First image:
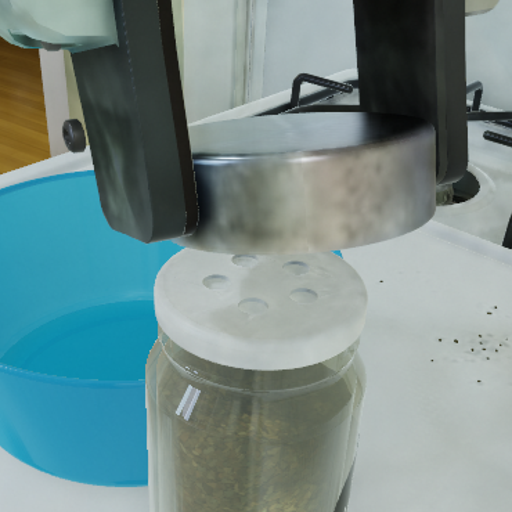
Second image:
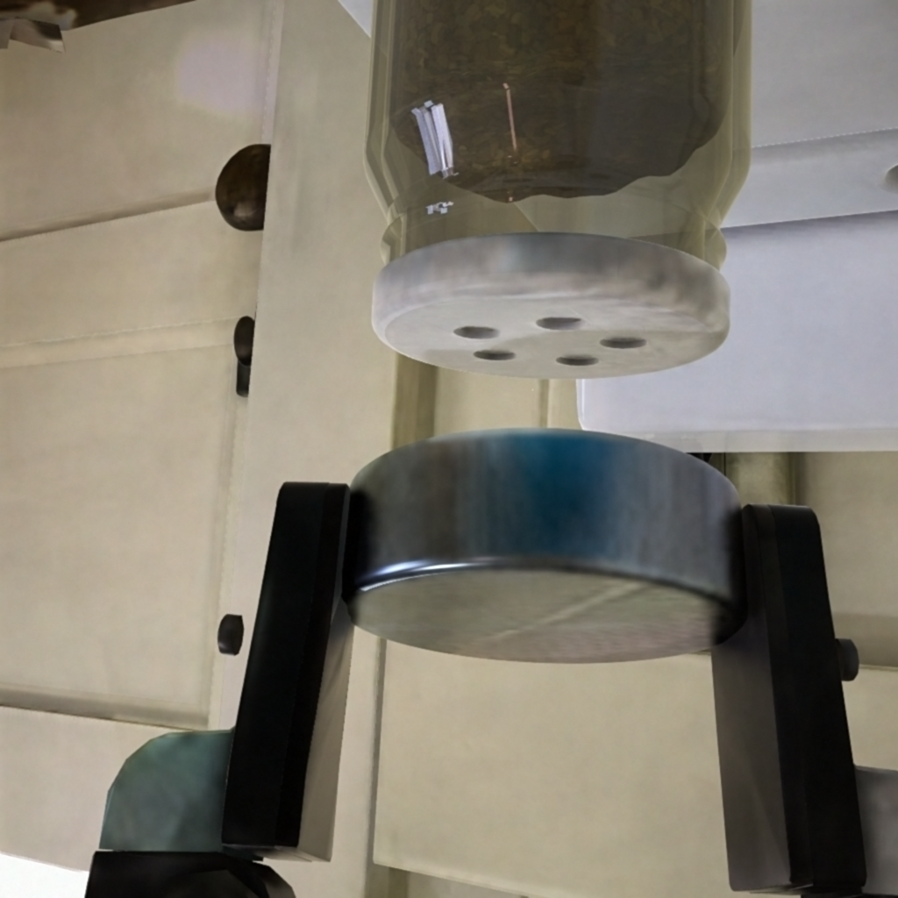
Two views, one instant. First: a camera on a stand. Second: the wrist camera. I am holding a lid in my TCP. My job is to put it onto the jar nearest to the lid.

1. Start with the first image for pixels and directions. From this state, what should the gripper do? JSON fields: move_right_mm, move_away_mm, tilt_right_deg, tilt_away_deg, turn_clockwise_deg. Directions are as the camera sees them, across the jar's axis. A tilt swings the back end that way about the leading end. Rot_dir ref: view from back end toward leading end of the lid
{"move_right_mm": -5.2, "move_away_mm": 7.1, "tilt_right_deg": 9, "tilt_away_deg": -13, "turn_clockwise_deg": 0}
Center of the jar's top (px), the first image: (263, 281)
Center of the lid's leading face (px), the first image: (298, 217)
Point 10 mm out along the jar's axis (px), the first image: (266, 232)
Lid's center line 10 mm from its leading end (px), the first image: (293, 155)
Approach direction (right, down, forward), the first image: [-0.10, 0.84, 0.53]
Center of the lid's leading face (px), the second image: (540, 505)
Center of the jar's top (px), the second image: (546, 343)
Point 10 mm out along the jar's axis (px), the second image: (543, 433)
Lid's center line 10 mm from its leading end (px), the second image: (538, 589)
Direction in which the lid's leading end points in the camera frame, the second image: [0.06, -0.92, 0.40]
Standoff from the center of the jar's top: 17.1 mm
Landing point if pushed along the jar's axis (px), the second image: (545, 362)
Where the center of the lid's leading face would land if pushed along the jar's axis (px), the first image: (290, 304)
